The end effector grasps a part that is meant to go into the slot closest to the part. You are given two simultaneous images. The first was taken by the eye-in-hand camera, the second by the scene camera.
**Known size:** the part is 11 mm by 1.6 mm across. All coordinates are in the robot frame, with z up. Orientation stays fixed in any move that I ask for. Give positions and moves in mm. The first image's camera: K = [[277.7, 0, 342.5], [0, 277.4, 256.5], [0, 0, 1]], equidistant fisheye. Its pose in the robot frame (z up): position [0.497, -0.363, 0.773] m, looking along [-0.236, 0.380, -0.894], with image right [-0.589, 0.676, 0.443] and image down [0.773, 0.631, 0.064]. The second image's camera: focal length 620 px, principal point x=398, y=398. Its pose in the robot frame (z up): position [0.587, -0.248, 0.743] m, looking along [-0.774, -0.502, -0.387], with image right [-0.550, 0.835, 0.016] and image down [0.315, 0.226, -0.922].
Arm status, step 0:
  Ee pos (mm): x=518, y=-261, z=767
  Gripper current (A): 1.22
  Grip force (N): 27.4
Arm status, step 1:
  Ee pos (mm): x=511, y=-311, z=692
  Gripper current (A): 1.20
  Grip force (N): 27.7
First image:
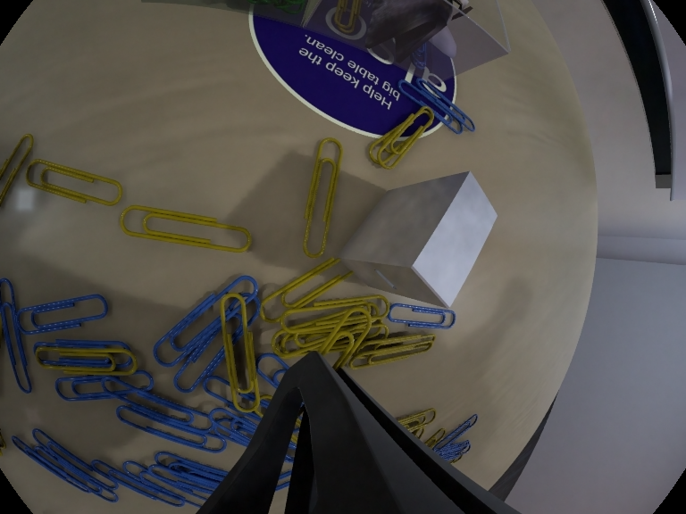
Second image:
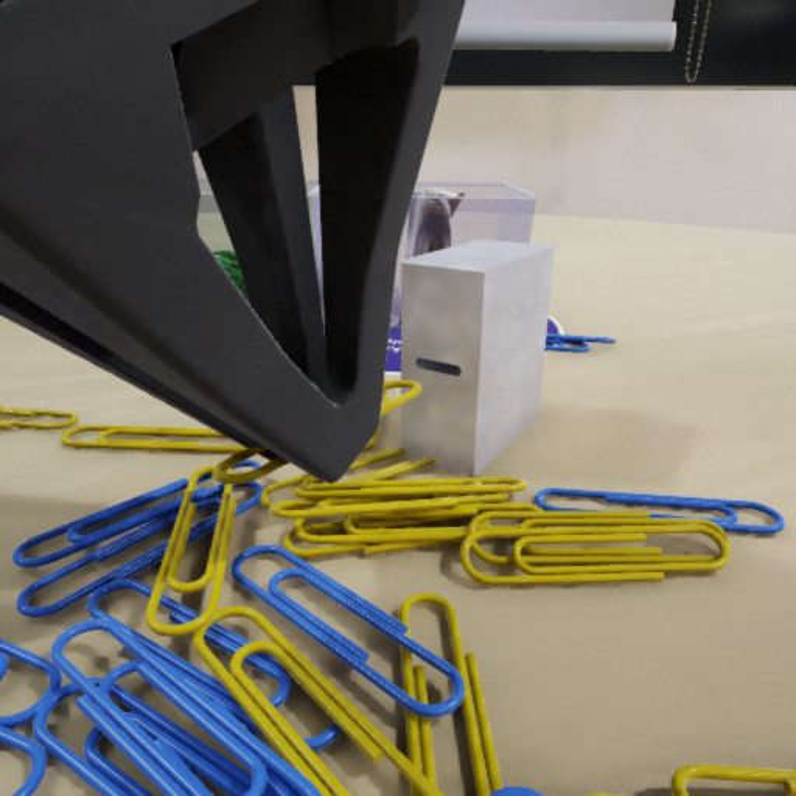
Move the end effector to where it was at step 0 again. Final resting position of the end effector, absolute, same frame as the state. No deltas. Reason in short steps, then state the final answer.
Now at x=511, y=-311, z=692
Move by x=7, y=50, z=75
x: 511 + 7 = 518
y: -311 + 50 = -261
z: 692 + 75 = 767
So: x=518, y=-261, z=767
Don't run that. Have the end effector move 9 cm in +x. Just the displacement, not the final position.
x=90, y=0, z=0
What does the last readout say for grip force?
27.7 N
